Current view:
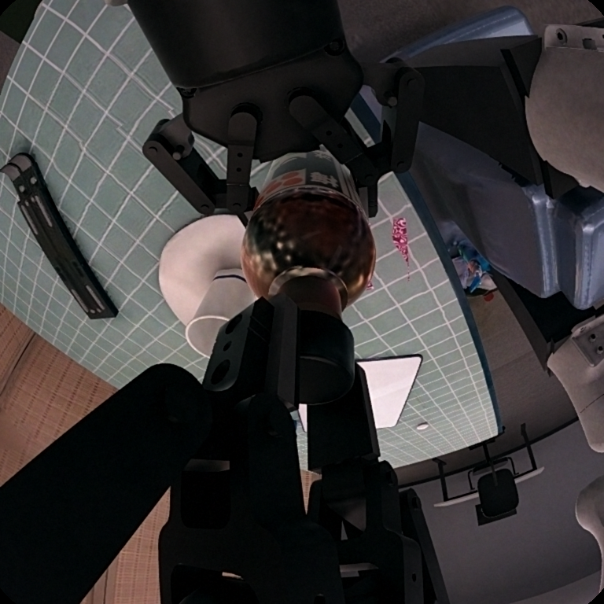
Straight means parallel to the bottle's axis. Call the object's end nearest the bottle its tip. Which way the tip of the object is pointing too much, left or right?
It points too much to the right.

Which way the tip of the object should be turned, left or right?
It should be turned to the left.

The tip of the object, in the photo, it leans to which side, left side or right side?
right
